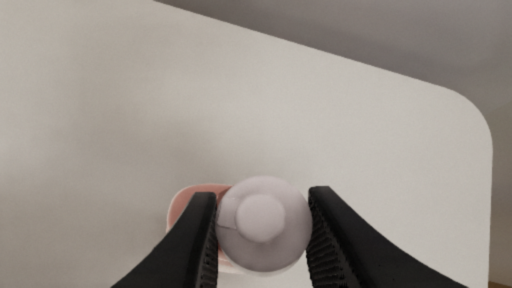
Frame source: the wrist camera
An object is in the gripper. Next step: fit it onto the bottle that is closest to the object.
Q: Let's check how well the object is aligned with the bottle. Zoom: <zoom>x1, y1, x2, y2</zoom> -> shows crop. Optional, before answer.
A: <zoom>170, 108, 350, 288</zoom>
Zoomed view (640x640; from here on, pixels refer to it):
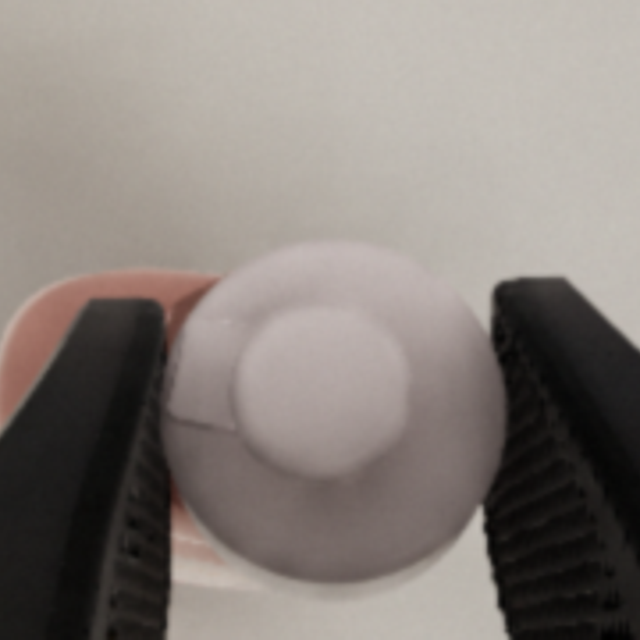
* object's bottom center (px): (330, 441)
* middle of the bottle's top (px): (269, 373)
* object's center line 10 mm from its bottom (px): (332, 414)
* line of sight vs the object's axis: 11 degrees
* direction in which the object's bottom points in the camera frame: [0.00, 0.39, 0.92]
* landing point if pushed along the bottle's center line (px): (317, 449)
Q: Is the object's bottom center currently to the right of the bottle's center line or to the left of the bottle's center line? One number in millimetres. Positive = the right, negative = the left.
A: 4
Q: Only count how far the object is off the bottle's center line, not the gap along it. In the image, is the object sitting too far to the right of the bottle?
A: Yes
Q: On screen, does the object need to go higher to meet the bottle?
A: Yes
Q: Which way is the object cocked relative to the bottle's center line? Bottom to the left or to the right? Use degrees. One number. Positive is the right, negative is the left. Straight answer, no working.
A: 10
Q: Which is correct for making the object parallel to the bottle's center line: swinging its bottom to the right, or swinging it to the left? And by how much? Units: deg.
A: 10 degrees left
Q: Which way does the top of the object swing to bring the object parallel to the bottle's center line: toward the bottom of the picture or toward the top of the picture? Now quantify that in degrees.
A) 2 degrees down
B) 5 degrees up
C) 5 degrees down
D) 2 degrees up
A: C
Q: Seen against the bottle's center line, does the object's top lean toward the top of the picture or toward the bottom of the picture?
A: up
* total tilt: 11 degrees
